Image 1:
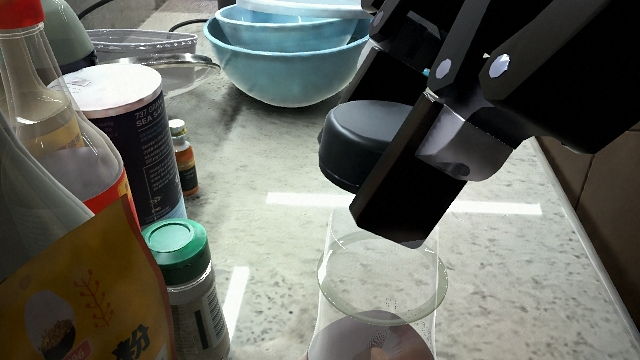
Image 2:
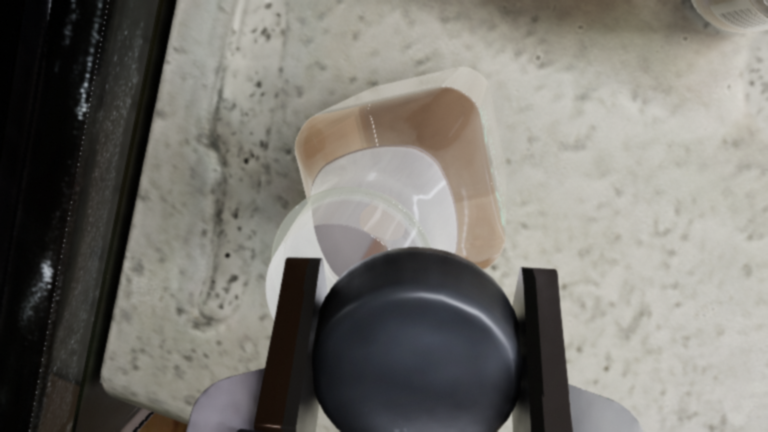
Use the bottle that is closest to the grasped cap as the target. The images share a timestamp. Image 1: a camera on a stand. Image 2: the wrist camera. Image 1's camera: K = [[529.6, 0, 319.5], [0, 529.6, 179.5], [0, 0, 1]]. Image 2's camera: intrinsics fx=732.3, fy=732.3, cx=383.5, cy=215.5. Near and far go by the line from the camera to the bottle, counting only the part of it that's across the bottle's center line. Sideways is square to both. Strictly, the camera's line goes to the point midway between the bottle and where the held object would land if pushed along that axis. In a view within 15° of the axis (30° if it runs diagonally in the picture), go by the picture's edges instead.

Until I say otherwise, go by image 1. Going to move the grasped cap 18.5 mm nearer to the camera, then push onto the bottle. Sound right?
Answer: No. Swing the grasped cap's rear end 6 degrees to the left and 8 degrees nearer to the camera, pivoting on its leading end. Then make that move, and push it straight on.
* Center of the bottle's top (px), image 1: (383, 222)
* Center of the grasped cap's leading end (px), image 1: (382, 170)
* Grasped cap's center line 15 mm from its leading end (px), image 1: (391, 124)
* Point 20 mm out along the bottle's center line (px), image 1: (388, 162)
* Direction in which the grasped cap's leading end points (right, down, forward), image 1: [-0.12, 0.88, 0.46]
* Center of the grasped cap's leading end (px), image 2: (417, 334)
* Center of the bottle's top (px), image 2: (335, 295)
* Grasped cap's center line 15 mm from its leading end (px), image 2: (414, 379)
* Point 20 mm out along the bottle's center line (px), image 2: (311, 334)
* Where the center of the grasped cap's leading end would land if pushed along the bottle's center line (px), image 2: (419, 324)
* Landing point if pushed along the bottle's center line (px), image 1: (381, 184)
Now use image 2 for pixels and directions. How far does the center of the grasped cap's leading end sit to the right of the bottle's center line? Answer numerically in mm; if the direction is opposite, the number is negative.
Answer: 18.4
